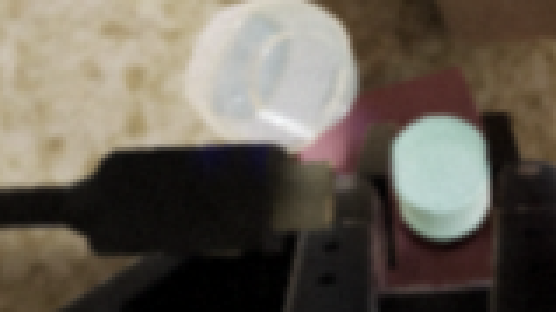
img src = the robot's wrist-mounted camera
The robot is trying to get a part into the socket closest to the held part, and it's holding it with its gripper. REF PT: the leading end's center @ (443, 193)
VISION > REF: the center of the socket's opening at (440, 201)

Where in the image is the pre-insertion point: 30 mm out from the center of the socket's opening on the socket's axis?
(444, 159)

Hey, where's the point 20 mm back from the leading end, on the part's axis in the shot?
(438, 161)

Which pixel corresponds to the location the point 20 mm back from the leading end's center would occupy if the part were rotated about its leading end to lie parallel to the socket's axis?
(446, 165)

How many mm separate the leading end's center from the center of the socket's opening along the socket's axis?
Hard to tell at this size: roughly 2 to 21 mm. A closer look would help.

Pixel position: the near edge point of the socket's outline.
(435, 250)

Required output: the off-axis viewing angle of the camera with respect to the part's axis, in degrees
22°

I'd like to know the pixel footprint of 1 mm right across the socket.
3.7

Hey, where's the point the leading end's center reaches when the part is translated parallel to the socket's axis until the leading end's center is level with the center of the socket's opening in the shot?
(442, 202)

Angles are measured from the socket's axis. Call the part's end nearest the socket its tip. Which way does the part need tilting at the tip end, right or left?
Left

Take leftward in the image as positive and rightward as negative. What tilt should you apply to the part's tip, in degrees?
6°

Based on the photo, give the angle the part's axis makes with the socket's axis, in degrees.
6°
